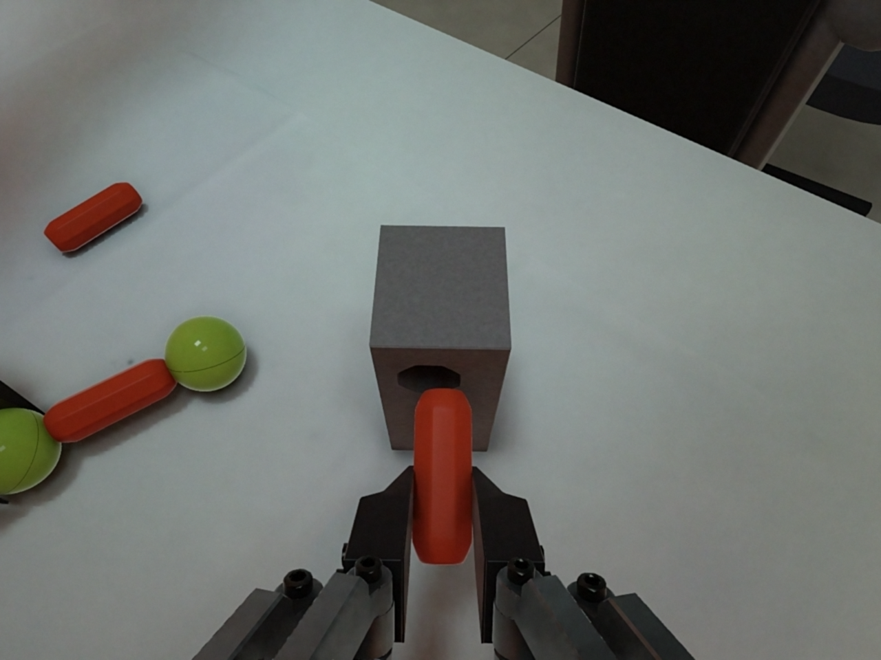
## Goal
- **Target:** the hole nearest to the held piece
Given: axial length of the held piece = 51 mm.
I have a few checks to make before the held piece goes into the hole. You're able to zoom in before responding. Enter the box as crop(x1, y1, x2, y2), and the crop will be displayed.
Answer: crop(200, 210, 570, 580)
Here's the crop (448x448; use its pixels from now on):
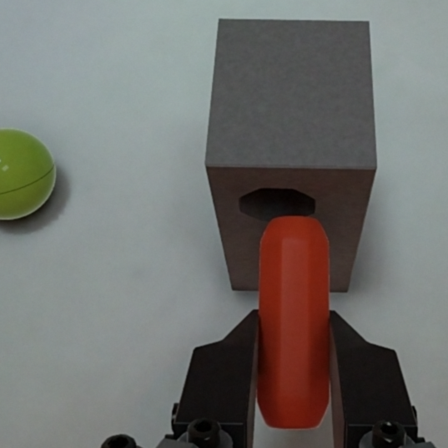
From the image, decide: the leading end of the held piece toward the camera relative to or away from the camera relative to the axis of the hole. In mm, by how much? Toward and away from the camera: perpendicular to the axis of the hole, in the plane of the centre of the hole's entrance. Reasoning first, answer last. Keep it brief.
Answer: Leading end at [294, 220], hole at [277, 205]
Gap along the axis ≈ 7.1 mm
Pushed straight in, it lands at [295, 196]
Its miss has a component of 9.8 px toward the camera
Scale that way ≈ 1.62 px/mm
Offset = 9.8 / 1.62 = 6.0 mm
=> 6.0 mm toward
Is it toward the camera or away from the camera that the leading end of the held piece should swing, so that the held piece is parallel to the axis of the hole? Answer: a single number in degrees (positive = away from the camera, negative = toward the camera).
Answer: 12
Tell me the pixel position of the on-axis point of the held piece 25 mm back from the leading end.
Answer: [293, 317]
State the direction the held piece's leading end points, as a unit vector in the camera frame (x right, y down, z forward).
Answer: [0.01, -0.95, 0.32]
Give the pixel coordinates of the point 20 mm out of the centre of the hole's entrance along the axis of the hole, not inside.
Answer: [275, 274]
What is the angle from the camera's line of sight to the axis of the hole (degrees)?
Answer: 64
